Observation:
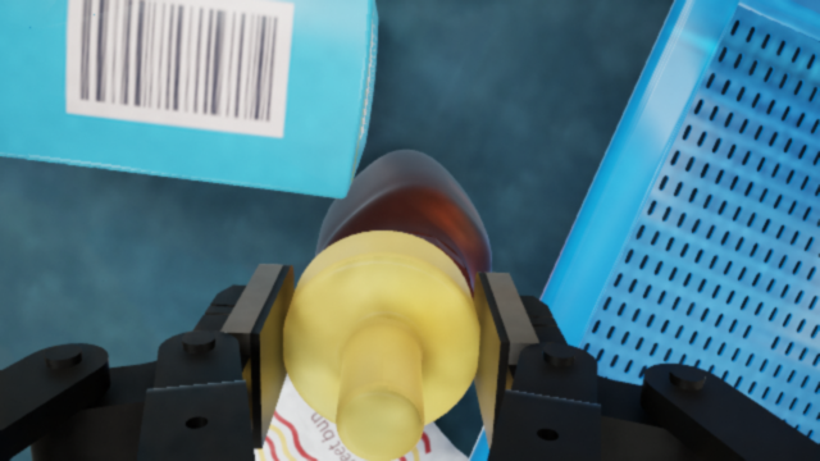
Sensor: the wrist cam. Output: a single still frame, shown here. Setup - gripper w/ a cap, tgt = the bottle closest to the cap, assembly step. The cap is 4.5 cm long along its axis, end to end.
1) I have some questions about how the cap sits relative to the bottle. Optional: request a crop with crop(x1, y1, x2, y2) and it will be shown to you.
crop(220, 131, 550, 461)
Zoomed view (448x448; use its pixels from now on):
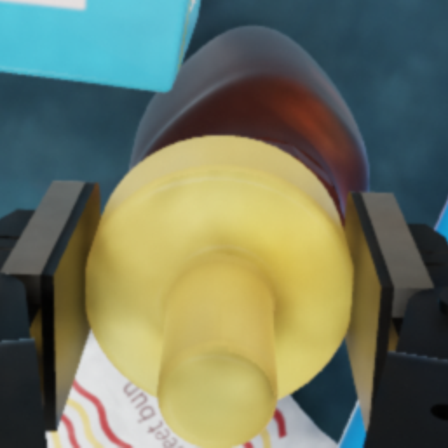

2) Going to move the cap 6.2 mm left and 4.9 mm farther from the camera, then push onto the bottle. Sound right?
No. That move goes the wrong way. Tilt the cap's tail end 6 degrees closer to the camera, pivoting on its leading end. Shift the cap 6.2 mm right and 4.9 mm farther from the camera. Then slide it straight on.

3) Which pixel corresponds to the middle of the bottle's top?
(255, 239)

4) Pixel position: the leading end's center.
(220, 252)

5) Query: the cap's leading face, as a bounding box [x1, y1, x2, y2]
[96, 134, 343, 361]

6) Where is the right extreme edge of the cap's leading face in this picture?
(344, 243)

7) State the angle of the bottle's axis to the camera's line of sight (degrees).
17 degrees

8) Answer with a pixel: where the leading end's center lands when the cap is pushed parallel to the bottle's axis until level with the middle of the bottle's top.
(220, 216)

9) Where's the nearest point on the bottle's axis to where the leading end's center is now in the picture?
(261, 278)
